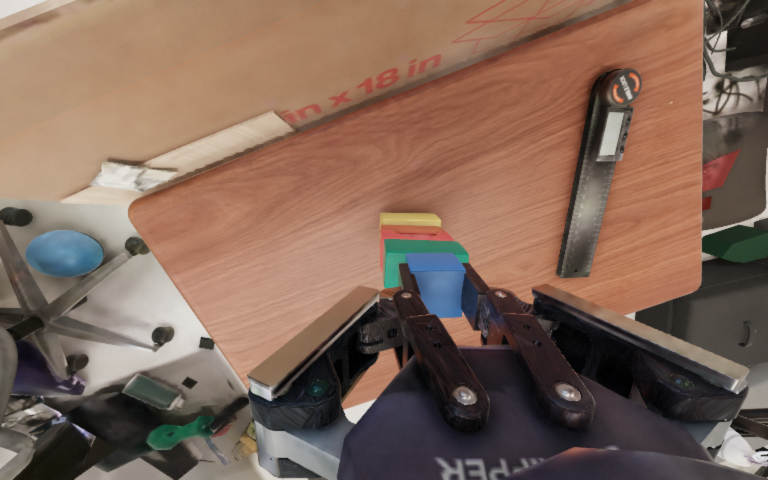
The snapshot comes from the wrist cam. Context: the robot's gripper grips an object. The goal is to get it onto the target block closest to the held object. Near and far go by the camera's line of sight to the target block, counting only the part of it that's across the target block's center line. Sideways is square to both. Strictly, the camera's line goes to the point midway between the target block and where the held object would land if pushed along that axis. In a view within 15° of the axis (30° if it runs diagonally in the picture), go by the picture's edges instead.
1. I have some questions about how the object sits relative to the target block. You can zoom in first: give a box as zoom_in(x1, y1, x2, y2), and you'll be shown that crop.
zoom_in(340, 160, 530, 350)
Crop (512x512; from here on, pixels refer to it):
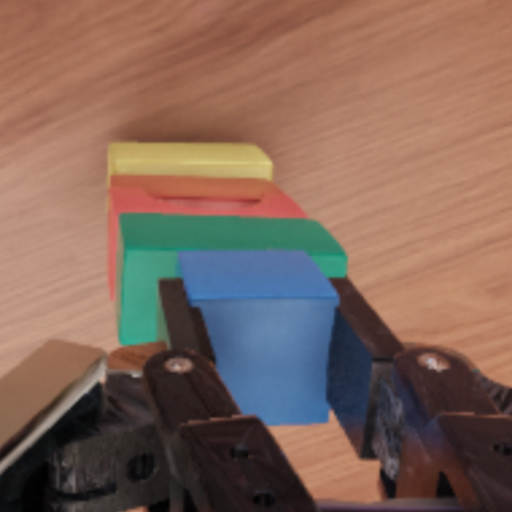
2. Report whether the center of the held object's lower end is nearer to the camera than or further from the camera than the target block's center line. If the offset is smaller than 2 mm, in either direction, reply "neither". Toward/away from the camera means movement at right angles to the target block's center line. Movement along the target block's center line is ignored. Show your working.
Leading end at (237, 306), target block at (233, 301)
Gap along the axis ≈ 19.0 mm
Pushed straight on, it lands at (222, 275)
Its miss has a component of 27.7 px nearer to the camera
Scale that way ≈ 3.45 px/mm
Offset = 27.7 / 3.45 = 8.0 mm
Answer: Nearer
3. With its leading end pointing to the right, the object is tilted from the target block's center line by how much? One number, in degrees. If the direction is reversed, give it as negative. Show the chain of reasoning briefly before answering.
Leading end at (237, 306)
20 mm back along its center line: (254, 344)
If it were straight, that would be at (257, 346)
The difference has a component of 1.6 px to the left
At about 4.73 px/mm, that's 1.6 / 4.73 = 0.3 mm
Its rear end leans asin(0.3 / 20) = 1° that way, so its leading end points to the right
Answer: 1
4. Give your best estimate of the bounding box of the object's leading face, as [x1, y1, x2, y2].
[173, 248, 305, 361]
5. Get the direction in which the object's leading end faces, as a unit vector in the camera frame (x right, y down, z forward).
[-0.03, -0.29, 0.96]
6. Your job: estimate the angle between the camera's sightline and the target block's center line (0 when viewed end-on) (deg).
27°
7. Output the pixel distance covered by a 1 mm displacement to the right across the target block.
3.8
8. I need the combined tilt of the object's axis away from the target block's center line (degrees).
2°
